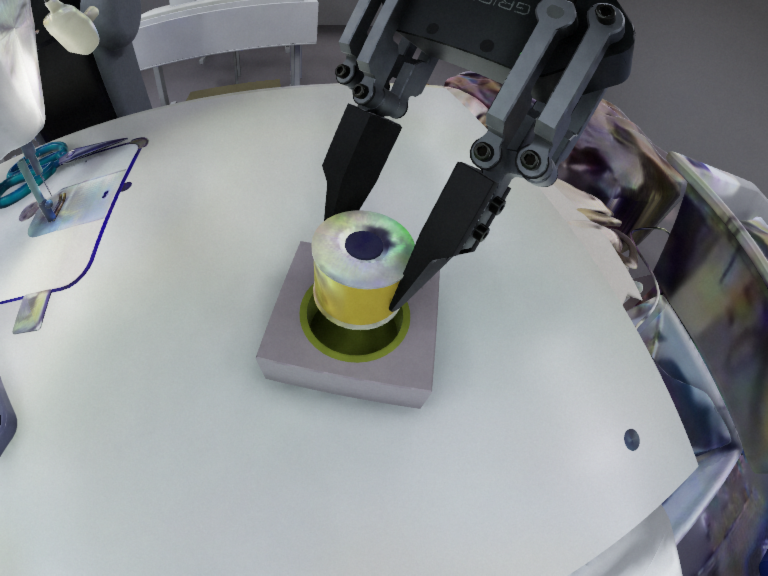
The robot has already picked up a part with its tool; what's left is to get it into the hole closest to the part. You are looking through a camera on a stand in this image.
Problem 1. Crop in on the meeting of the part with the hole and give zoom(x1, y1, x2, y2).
zoom(240, 170, 430, 360)
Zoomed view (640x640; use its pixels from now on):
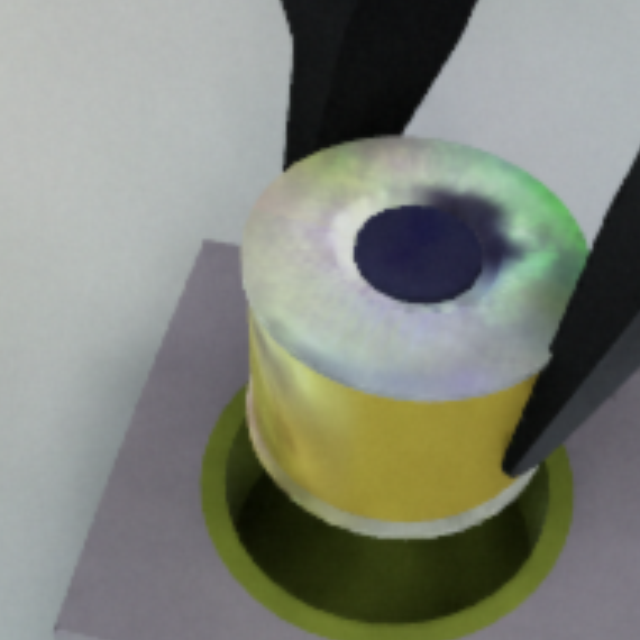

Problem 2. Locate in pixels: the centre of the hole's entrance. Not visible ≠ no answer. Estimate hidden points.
(388, 477)

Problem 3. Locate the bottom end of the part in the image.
(398, 409)

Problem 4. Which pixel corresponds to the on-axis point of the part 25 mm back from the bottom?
(416, 270)

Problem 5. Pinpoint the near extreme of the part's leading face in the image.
(387, 539)

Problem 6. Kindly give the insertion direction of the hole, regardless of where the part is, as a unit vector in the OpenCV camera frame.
[-0.11, 0.60, 0.79]

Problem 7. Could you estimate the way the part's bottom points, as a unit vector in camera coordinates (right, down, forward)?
[-0.14, 0.60, 0.79]

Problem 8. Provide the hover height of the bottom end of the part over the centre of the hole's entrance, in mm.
9 mm

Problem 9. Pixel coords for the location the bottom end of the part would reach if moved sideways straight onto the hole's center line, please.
(391, 439)

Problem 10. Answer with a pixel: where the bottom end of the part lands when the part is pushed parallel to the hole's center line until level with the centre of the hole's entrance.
(394, 448)

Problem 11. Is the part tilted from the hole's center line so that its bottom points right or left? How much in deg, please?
left, 1°

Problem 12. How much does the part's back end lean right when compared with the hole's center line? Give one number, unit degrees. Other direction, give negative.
+1

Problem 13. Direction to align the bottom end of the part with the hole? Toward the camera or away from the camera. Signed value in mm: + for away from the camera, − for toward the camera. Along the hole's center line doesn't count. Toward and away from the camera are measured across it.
-5

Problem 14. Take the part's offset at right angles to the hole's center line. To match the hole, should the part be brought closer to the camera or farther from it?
Closer
